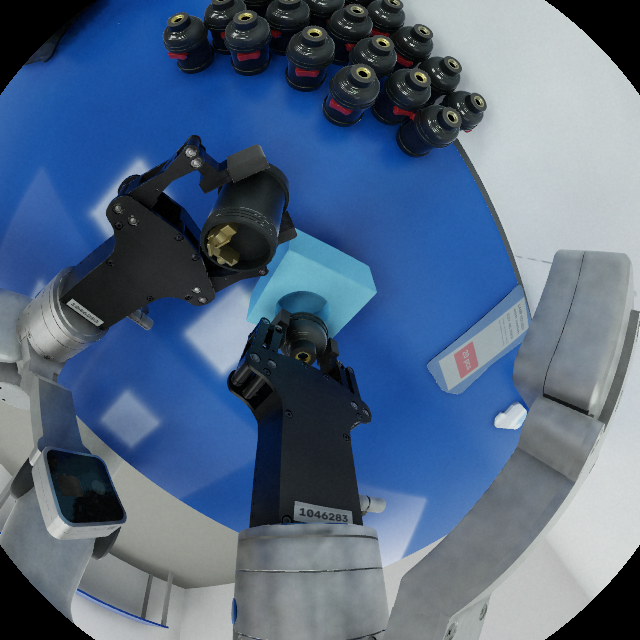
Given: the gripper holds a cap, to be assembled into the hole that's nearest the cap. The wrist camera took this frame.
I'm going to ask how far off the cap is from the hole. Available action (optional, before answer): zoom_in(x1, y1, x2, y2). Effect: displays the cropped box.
zoom_in(240, 270, 360, 390)
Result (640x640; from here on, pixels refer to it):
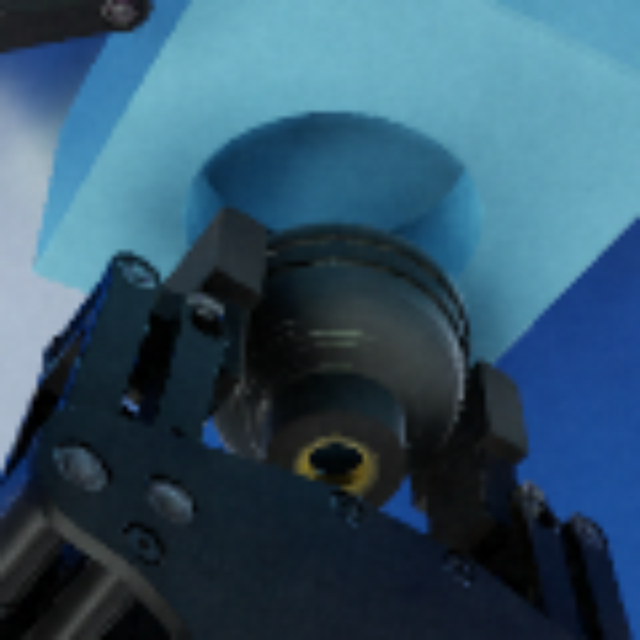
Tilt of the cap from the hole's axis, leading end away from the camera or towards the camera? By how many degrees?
away, 15°
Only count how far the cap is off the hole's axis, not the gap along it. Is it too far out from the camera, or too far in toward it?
Too far out from the camera, 18.6 mm.
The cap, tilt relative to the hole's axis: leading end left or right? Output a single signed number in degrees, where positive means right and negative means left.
0
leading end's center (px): (333, 337)
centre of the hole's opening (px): (332, 226)
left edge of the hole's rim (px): (183, 226)
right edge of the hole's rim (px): (482, 226)
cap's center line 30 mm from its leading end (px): (335, 463)
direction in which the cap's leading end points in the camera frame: [-0.06, -0.52, 0.85]
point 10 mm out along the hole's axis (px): (332, 276)
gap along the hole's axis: 5.1 mm
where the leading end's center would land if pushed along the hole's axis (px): (332, 312)
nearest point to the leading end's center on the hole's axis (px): (332, 251)
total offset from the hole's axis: 18.6 mm
